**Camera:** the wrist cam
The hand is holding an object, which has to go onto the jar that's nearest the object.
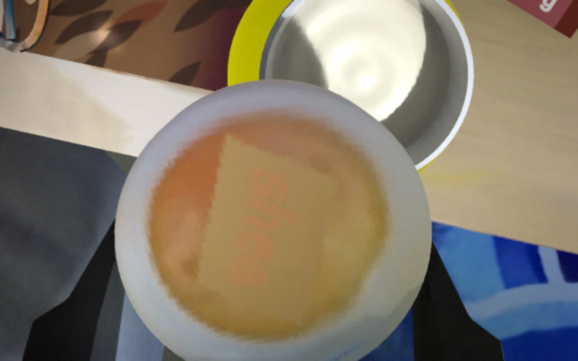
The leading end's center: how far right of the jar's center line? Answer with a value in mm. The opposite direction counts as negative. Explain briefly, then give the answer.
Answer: Leading end at (273, 223), jar at (365, 82)
Gap along the axis ≈ 37.8 mm
Pushed straight on, it lands at (284, 181)
Its miss has a component of 79.0 px left
Scale that way ≈ 3.36 px/mm
Offset = 79.0 / 3.36 = 23.5 mm
Answer: -23.5
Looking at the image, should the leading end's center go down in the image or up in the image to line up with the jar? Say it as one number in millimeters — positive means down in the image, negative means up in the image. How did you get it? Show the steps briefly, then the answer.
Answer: Leading end at (273, 223), jar at (365, 82)
Gap along the axis ≈ 37.8 mm
Pushed straight on, it lands at (284, 181)
Its miss has a component of 99.7 px down in the image
Scale that way ≈ 3.3 px/mm
Offset = 99.7 / 3.3 = 30.2 mm
Answer: -30.2
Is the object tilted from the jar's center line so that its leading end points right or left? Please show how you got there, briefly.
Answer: Leading end at (273, 223)
10 mm back along its center line: (274, 237)
If it were straight, that would be at (269, 238)
The difference has a component of 4.7 px right
At about 4.42 px/mm, that's 4.7 / 4.42 = 1.1 mm
Its tail end leans asin(1.1 / 10) = 6° that way, so its leading end points left
Answer: left
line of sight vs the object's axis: 19°
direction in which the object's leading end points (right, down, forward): [-0.04, -0.25, 0.97]
